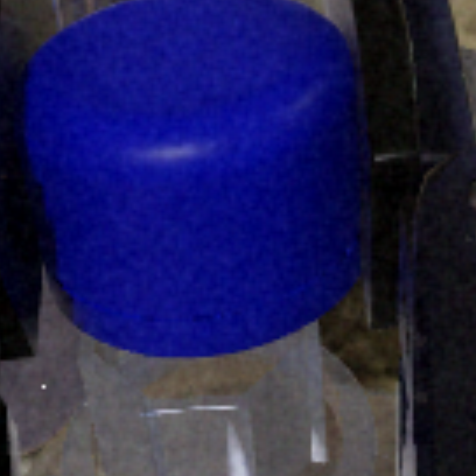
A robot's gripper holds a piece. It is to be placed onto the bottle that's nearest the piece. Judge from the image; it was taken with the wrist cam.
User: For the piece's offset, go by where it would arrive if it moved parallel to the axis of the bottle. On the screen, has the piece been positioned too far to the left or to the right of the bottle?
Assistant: It has been positioned too far to the right.
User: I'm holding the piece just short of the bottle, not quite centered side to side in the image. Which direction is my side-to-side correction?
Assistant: Leftward.
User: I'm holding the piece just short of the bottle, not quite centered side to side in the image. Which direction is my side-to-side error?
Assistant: Rightward.
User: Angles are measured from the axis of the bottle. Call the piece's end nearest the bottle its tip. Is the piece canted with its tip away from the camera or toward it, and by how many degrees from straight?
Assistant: Tip toward the camera, 7°
